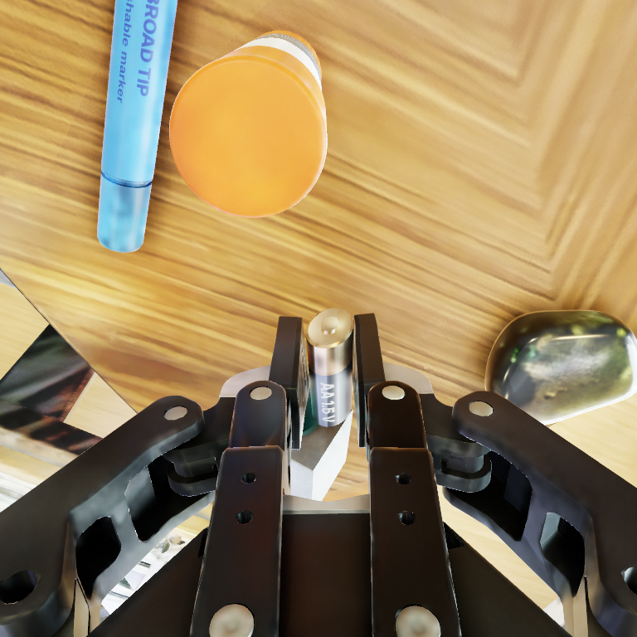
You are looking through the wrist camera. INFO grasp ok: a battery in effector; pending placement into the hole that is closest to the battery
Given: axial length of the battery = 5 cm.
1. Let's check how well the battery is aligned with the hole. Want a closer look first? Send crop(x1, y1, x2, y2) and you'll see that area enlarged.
crop(250, 250, 460, 460)
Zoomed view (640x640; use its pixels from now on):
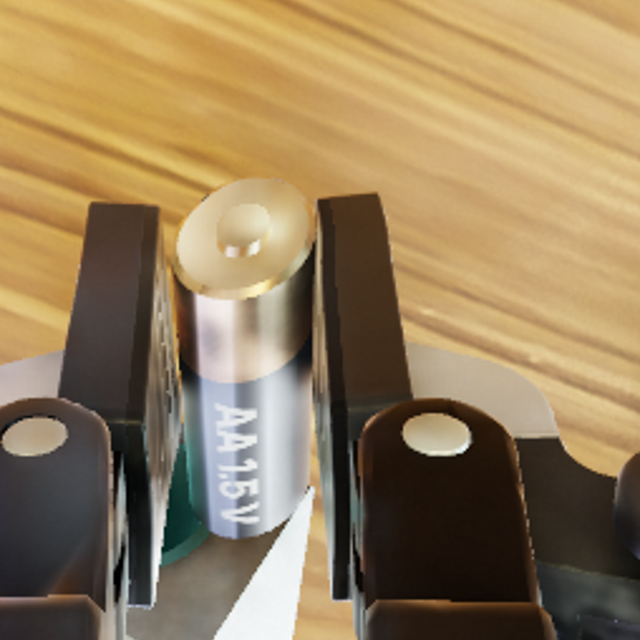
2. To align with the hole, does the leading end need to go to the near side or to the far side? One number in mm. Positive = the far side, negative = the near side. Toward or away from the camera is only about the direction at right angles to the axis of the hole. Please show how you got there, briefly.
Leading end at x=249, y=489, hole at x=146, y=505
Gap along the axis ≈ 2.6 mm
Pushed straight in, it lands at x=248, y=501
Its miss has a component of 9.3 px to the far side
Scale that way ≈ 7.05 px/mm
Offset = 9.3 / 7.05 = 1.3 mm
=> -1.3
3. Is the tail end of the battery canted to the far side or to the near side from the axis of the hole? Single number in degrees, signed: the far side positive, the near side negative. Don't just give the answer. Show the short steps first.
If it were straight, the battery would be seen about 34° from end-on
It's seen about 30° from end-on
Its tail end leans 34 - 30 = 4° to the near side, so its leading end points to the far side
=> -4
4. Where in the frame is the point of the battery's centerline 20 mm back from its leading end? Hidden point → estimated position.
x=246, y=397
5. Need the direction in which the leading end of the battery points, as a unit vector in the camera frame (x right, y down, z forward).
[0.03, 0.64, 0.77]
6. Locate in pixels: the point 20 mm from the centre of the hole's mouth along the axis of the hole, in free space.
x=148, y=404
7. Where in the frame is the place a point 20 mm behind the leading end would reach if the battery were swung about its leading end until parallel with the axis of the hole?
x=259, y=386
